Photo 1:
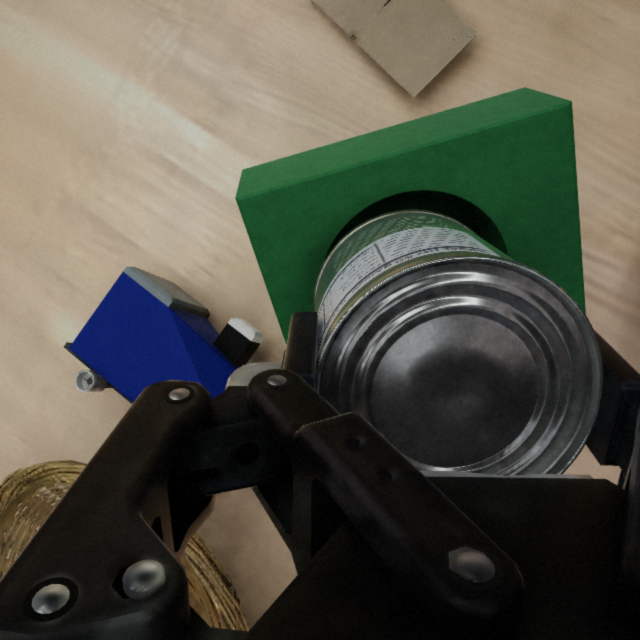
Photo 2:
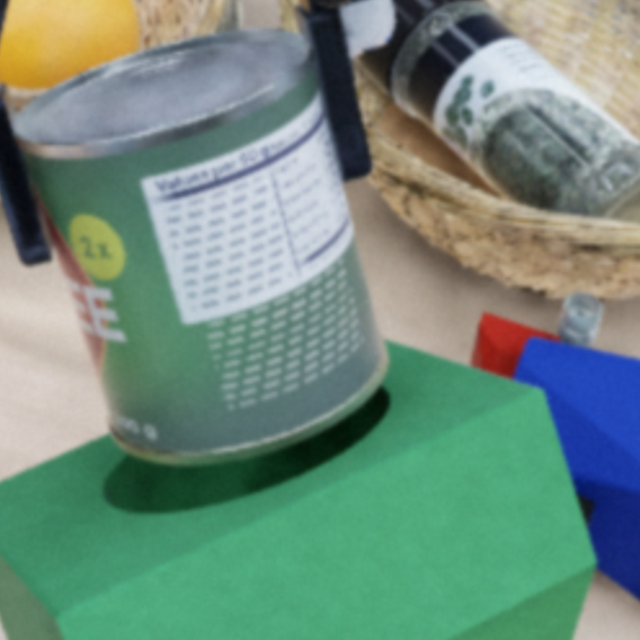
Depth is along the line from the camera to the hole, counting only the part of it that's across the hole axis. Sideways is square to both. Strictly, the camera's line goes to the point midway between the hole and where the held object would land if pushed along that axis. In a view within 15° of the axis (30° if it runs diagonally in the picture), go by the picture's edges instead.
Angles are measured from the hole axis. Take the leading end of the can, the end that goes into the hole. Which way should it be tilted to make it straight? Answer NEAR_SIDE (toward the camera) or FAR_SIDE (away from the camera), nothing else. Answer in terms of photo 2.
NEAR_SIDE
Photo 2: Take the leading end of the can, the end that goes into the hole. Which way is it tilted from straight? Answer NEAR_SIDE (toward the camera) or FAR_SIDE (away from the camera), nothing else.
FAR_SIDE
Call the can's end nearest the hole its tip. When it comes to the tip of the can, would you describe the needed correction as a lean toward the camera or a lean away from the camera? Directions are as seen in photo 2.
Toward
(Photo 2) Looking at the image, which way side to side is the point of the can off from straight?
Left
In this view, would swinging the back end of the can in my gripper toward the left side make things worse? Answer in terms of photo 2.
No
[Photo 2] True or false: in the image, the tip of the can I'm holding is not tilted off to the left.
False
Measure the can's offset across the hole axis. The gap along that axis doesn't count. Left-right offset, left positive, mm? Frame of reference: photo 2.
-4.6 mm
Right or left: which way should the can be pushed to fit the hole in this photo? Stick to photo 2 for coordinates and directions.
It should be pushed to the left.
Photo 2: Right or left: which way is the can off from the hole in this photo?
It's off to the right.
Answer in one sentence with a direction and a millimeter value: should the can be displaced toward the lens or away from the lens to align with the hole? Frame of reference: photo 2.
It should be displaced 2.9 mm toward the lens.
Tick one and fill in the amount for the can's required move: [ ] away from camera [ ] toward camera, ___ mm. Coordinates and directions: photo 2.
Toward camera, 2.9 mm
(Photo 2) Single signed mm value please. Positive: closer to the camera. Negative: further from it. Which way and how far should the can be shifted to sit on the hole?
2.9
